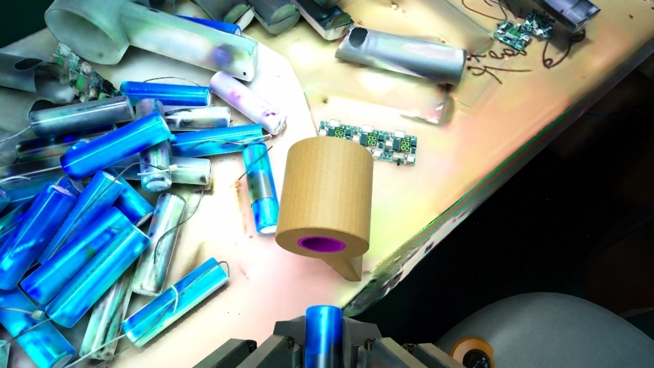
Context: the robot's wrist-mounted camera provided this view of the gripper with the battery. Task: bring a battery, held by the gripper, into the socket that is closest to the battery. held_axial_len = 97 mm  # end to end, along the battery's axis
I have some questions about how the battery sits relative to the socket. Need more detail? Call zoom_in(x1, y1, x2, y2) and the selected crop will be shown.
zoom_in(230, 168, 430, 368)
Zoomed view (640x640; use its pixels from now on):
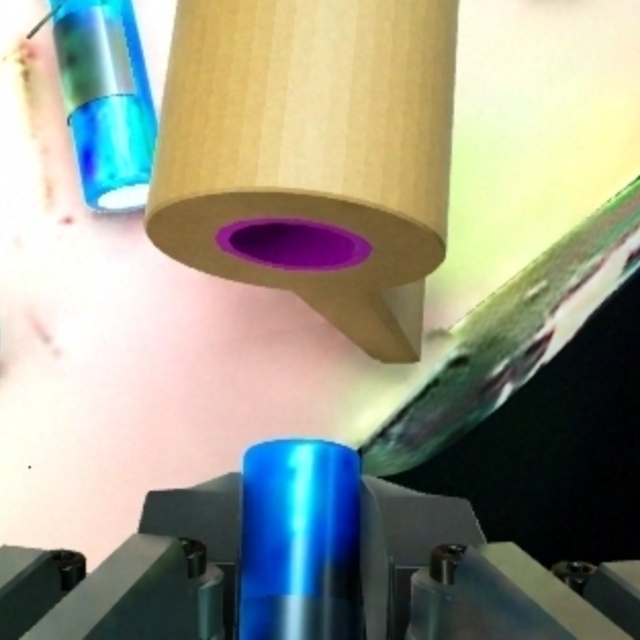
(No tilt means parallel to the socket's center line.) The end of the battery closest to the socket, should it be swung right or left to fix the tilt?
It should be swung right.
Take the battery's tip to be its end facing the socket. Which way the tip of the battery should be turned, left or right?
It should be turned to the right.
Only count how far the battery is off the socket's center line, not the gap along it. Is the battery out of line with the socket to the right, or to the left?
right
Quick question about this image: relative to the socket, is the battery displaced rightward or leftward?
It's displaced rightward.
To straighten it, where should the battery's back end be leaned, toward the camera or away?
It should be leaned away from the camera.
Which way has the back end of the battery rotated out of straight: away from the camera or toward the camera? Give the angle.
Toward the camera, 3°
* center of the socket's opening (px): (294, 246)
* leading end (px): (301, 452)
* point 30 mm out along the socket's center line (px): (275, 433)
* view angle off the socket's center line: 71°
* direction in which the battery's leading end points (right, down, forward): [0.02, -0.87, 0.50]
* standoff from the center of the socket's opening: 32.3 mm
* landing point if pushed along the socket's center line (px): (320, 249)
